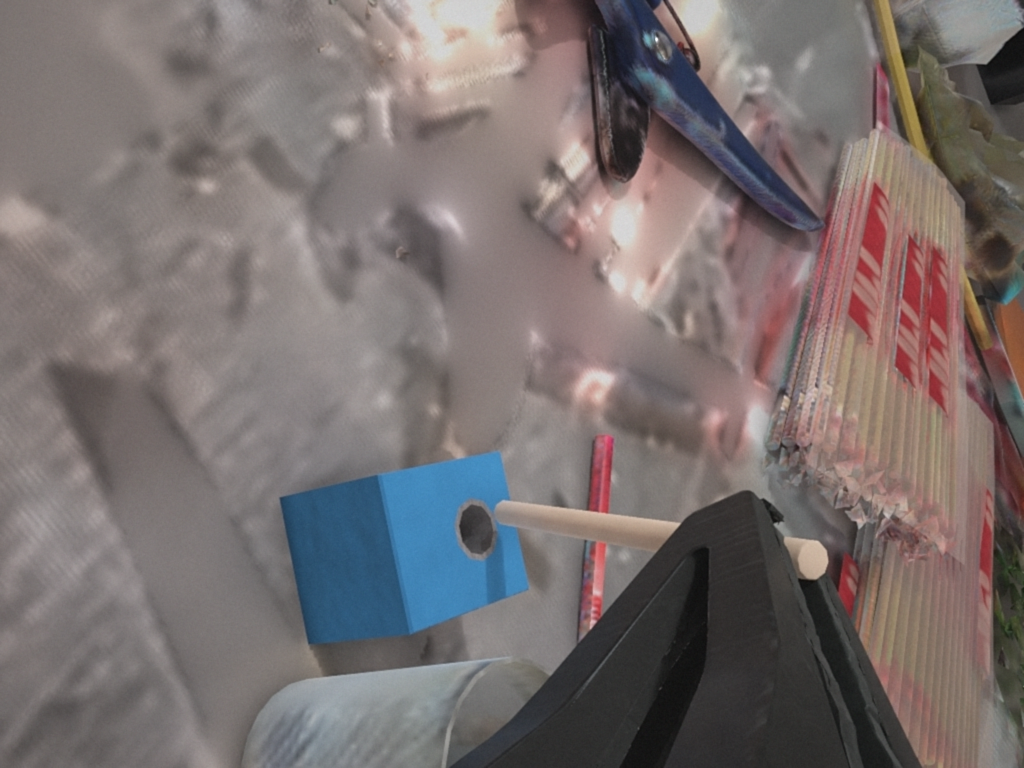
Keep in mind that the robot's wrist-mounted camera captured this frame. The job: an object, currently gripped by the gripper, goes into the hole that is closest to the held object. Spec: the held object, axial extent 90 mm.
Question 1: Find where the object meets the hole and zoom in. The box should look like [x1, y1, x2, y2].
[380, 370, 660, 650]
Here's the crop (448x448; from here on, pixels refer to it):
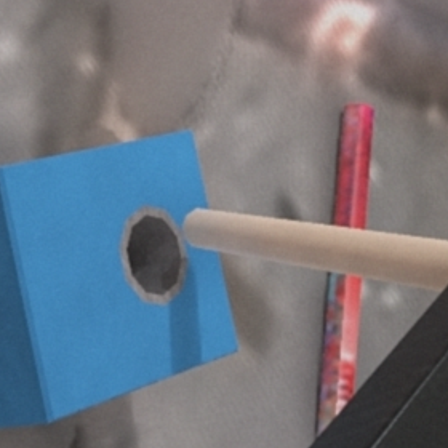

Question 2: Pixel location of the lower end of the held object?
[198, 227]

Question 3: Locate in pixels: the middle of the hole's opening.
[154, 255]

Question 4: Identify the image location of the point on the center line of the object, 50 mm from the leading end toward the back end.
[412, 261]

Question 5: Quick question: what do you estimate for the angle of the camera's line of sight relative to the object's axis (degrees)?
24.6°

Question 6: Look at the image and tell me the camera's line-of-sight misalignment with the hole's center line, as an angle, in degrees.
49.4°

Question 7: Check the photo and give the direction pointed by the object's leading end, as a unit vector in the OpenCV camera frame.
[-0.42, 0.05, 0.91]

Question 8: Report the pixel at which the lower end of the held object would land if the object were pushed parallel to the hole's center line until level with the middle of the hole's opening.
[165, 233]

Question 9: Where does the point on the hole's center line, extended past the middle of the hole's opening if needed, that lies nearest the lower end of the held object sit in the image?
[187, 249]

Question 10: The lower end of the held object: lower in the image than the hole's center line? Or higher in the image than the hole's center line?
Higher

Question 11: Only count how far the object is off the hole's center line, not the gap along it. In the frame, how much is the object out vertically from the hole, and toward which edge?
2.3 mm, toward the top edge

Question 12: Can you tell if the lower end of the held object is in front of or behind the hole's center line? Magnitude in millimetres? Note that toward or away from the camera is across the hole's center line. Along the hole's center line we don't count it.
Behind, 2.8 mm

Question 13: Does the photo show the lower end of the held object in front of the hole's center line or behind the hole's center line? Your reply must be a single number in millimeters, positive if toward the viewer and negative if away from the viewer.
-2.8

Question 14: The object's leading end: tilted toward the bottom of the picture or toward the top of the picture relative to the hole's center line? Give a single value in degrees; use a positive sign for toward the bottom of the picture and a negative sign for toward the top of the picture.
-7.9

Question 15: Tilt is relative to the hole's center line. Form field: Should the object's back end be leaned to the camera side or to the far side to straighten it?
The back end should be leaned 27.6° to the far side.

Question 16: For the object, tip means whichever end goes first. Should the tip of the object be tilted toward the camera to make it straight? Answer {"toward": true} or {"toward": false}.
{"toward": true}

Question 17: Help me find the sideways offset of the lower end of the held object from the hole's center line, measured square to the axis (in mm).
3.6 mm
